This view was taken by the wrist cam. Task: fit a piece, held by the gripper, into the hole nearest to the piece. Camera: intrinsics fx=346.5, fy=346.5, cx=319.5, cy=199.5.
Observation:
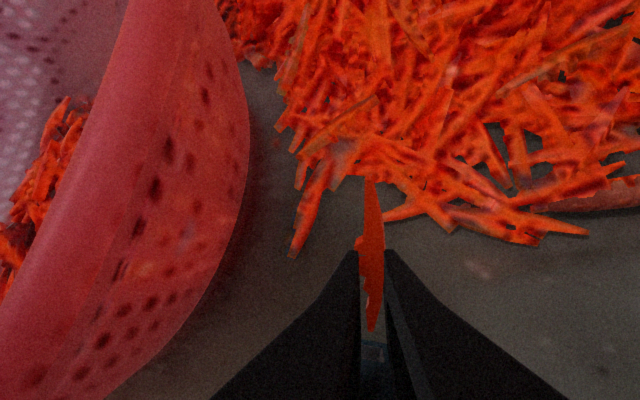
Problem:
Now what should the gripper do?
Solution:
Swing the piece's tail end 8 degrees right and 14 degrees away from the camera, pivoting on its leading end. Roll it 7 degrees counterclockwise, as seen from its tail end. Move the piece 7 mm away from the camera. Then guide it straight in.

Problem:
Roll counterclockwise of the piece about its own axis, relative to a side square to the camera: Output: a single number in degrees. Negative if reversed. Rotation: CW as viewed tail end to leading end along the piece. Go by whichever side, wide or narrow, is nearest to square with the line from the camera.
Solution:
-4

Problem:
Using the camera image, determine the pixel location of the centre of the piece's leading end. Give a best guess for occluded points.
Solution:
(371, 326)

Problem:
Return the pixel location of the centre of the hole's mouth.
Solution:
(365, 351)

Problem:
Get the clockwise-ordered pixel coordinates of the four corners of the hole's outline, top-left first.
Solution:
(349, 342), (381, 348), (383, 361), (350, 355)

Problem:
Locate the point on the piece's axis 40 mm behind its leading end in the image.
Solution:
(371, 205)

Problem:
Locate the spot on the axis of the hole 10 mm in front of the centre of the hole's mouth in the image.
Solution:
(371, 324)

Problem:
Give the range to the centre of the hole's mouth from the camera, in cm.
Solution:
12.8 cm

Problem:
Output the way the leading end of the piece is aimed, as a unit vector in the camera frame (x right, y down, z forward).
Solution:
[0.05, 0.94, 0.33]

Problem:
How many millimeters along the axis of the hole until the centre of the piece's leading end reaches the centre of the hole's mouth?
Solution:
13 mm

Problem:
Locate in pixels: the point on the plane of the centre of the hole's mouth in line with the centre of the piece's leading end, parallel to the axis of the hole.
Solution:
(364, 364)

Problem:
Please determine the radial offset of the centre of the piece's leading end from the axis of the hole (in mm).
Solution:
7 mm
